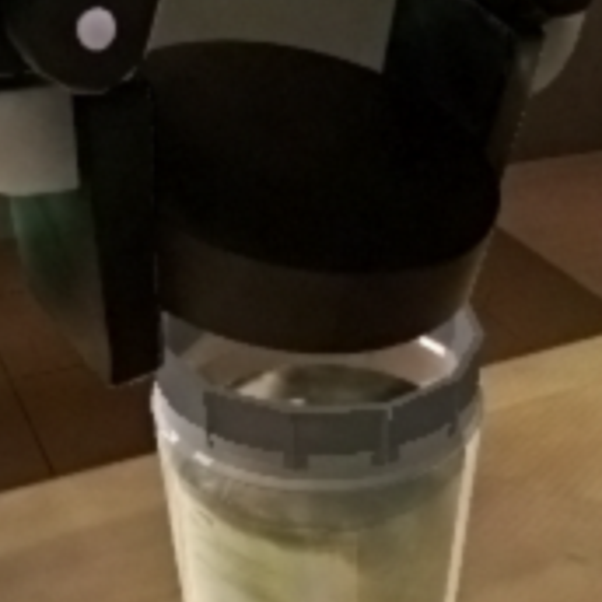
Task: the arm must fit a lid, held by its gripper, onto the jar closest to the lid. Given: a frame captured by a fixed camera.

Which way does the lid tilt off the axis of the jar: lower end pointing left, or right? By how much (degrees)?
8 deg left
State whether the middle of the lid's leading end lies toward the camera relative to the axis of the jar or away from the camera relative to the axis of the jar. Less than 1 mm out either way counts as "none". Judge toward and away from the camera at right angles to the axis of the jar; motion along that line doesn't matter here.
away
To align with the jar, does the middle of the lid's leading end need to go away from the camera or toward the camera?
toward
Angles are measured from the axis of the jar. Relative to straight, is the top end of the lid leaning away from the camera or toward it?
It leans 12 degrees toward the camera.
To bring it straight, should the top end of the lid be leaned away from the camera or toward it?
Lean it 12 degrees away from the camera.
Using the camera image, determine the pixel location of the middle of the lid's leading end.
[292, 228]
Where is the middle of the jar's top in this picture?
[322, 318]
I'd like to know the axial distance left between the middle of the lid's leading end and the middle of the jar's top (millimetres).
10.9
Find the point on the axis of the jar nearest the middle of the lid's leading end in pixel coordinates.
[322, 245]
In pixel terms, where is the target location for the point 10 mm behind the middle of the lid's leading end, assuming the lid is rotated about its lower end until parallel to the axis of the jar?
[290, 154]
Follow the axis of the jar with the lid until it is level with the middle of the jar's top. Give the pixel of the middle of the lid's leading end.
[294, 300]
